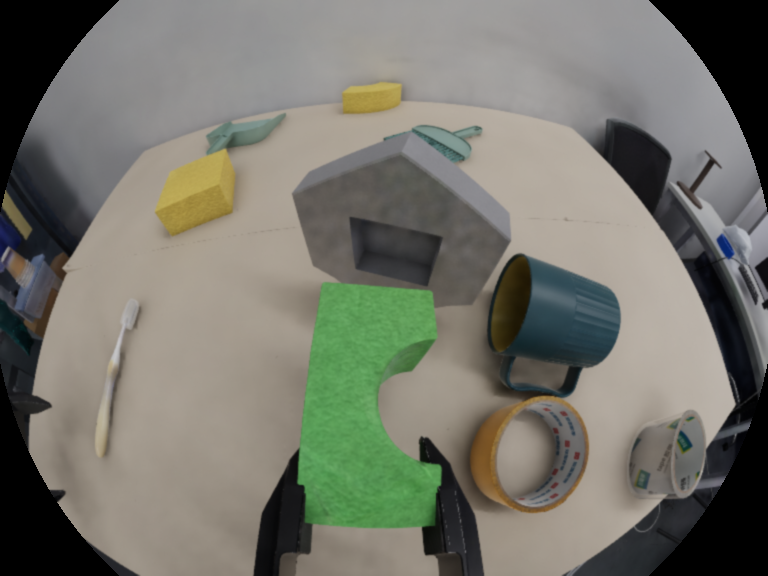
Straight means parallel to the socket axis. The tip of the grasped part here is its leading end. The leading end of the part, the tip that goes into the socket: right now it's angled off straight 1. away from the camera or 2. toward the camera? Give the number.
1

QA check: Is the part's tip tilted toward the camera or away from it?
The tip is tilted 5° away from the camera.

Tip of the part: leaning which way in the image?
Left

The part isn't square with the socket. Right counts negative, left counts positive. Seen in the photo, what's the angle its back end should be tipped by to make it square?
13°

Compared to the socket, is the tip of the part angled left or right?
Left.

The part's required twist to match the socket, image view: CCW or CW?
CCW

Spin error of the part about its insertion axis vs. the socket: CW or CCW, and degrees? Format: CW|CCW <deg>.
CW 4

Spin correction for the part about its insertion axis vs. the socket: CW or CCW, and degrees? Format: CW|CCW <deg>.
CCW 4
